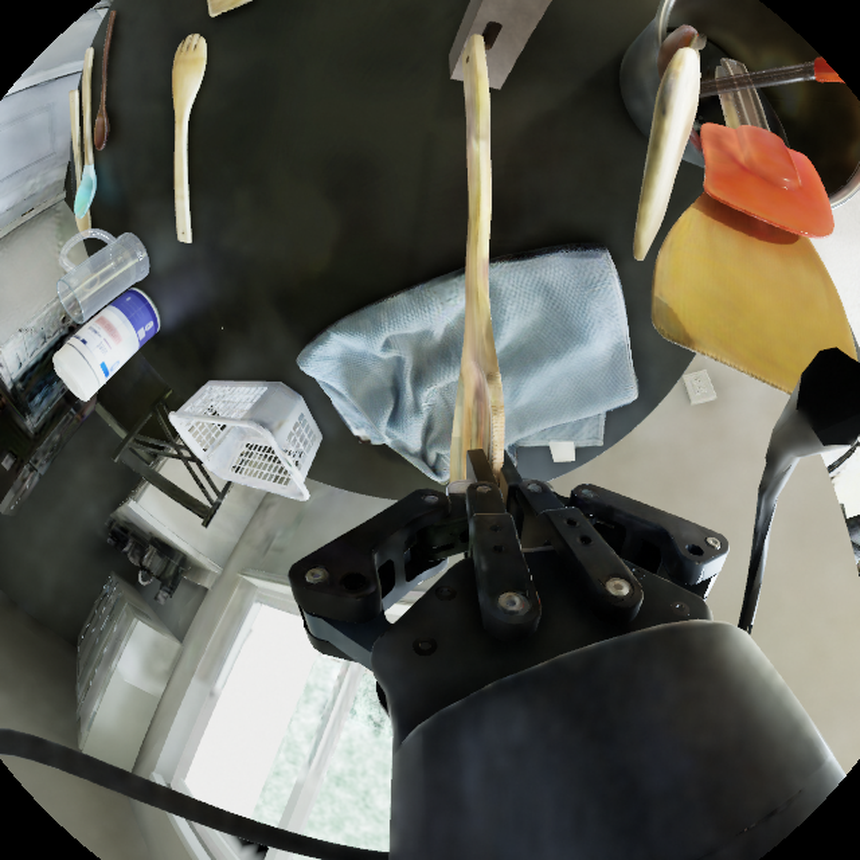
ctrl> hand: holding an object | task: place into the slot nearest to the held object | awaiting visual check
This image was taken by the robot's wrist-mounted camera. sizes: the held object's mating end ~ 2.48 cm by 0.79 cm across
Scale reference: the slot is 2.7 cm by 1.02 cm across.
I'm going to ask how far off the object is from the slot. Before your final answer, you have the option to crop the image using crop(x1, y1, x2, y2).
crop(380, 0, 550, 170)
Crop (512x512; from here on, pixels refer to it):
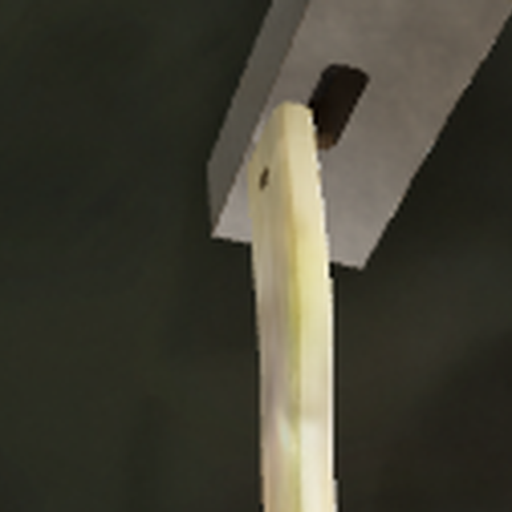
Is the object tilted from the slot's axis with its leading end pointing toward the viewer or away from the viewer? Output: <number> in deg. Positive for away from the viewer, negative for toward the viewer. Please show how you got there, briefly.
If it were straight, the object would be seen about 31° from end-on
It's seen about 40° from end-on
Its rear end leans 40 - 31 = 9° away from the viewer, so its leading end points toward the viewer
=> -9
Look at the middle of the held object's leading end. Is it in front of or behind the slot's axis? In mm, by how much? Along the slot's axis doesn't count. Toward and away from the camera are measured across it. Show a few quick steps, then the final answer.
Leading end at (278, 134), slot at (330, 108)
Gap along the axis ≈ 22.9 mm
Pushed straight in, it lands at (272, 90)
Its miss has a component of 22.8 px toward the viewer
Scale that way ≈ 3.33 px/mm
Offset = 22.8 / 3.33 = 6.8 mm
=> 6.8 mm in front
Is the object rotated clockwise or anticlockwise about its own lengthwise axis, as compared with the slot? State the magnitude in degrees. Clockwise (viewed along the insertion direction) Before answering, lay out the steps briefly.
Across its leading end, its midline runs from (262, 131) to (294, 138)
Matched to the slot, that would run from (262, 131) to (294, 138)
So it's rolled about 0°
=> 0°
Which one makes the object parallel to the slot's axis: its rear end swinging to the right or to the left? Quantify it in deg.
3° right
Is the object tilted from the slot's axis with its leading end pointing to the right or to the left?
right
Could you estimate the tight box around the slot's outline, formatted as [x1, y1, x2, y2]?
[289, 60, 372, 154]
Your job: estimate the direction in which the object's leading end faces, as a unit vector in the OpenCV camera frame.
[0.02, -0.99, -0.16]
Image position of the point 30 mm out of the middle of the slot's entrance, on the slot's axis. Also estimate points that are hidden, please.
(342, 169)
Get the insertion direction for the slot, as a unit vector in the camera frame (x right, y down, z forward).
[0.00, -1.00, 0.00]
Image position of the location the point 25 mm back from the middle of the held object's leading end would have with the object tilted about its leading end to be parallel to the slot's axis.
(286, 191)
